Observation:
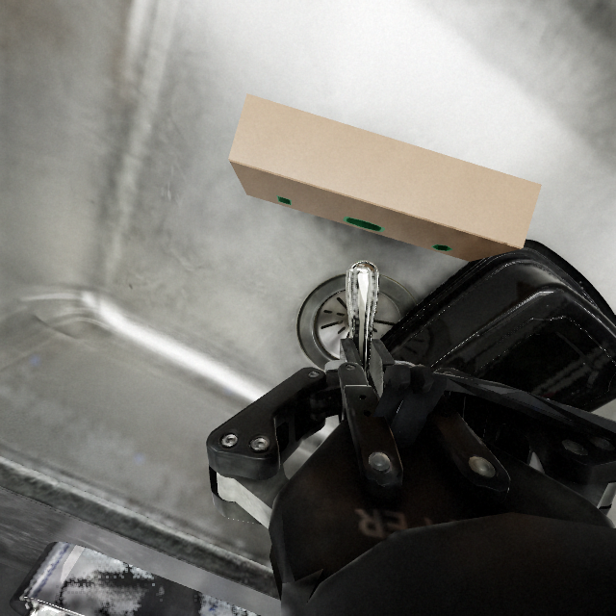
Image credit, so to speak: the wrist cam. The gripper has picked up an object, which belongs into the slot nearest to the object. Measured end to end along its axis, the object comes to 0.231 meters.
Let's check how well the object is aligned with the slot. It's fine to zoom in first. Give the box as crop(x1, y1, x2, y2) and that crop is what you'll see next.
crop(250, 180, 460, 390)
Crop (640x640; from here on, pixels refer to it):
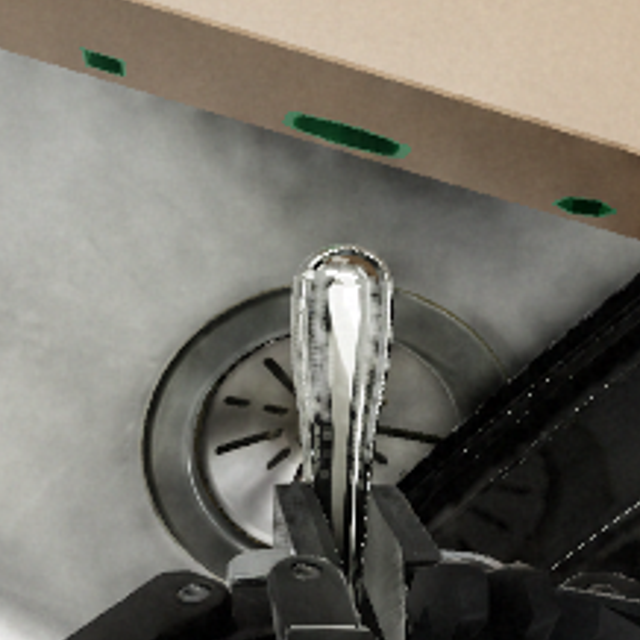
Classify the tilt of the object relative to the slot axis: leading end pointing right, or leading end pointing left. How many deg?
15° left
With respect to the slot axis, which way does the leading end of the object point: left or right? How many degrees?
15° left
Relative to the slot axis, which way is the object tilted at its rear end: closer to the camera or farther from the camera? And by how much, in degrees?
8° farther
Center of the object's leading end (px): (343, 243)
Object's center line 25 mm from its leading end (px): (340, 365)
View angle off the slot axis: 70°
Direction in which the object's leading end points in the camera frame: [0.01, -0.99, -0.11]
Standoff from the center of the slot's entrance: 20.0 mm
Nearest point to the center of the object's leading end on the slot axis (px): (317, 232)
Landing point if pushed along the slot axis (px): (371, 149)
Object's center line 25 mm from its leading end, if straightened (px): (309, 361)
